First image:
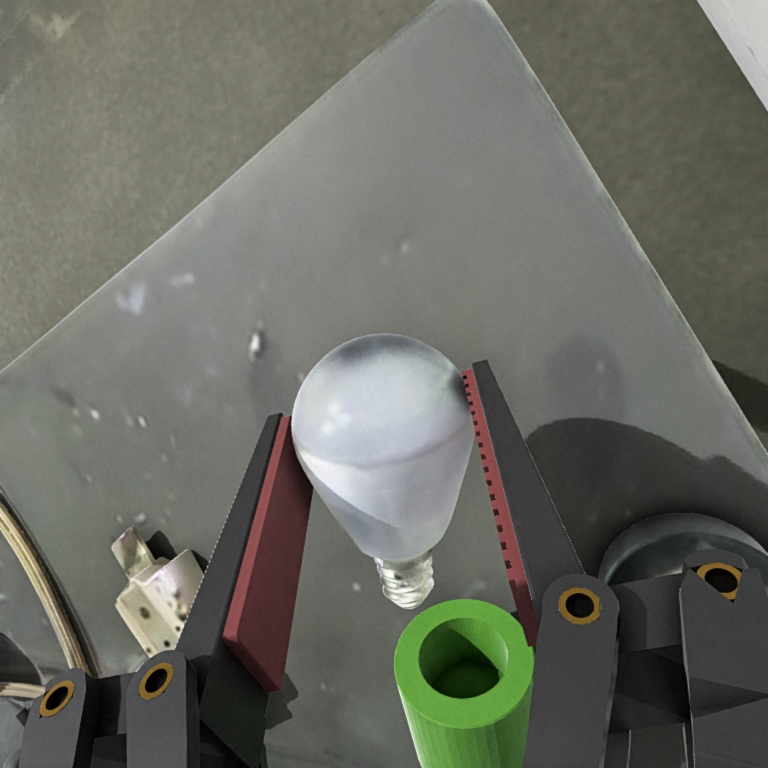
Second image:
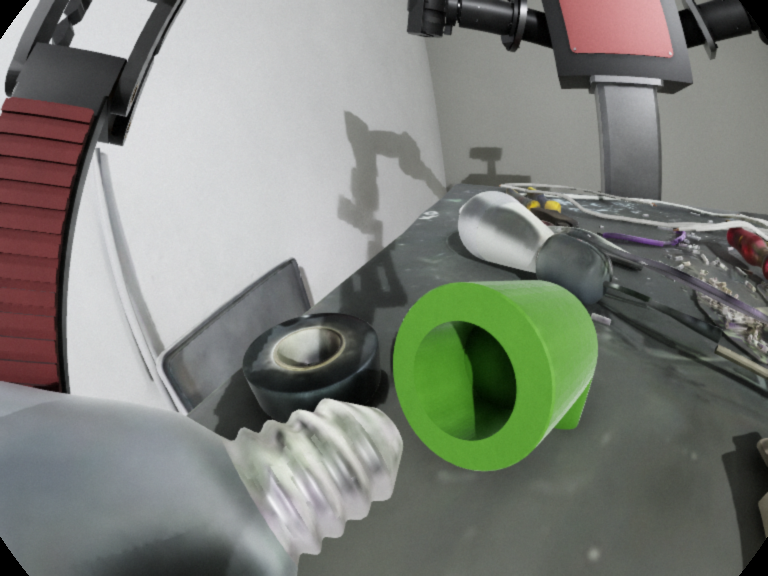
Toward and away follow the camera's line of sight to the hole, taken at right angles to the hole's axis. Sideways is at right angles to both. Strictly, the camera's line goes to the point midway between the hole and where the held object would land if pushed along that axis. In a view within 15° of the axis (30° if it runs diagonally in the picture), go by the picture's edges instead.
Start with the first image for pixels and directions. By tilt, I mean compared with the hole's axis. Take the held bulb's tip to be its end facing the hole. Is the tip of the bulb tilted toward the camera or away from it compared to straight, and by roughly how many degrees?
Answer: Toward the camera, 12°
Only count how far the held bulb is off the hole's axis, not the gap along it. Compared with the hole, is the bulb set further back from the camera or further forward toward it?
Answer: Further forward
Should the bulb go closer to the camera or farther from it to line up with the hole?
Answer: Farther
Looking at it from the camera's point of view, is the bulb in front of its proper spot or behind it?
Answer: front
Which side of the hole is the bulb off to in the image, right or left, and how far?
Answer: Left, 13.3 mm
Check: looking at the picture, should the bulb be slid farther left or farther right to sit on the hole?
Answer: Farther right
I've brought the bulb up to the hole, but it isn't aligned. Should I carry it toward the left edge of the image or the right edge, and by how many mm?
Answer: The right edge, 13.3 mm
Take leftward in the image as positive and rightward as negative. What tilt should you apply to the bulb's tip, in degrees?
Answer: -3°
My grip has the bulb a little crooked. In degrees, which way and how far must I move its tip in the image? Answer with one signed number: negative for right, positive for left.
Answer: -3°
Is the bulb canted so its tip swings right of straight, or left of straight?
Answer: Left
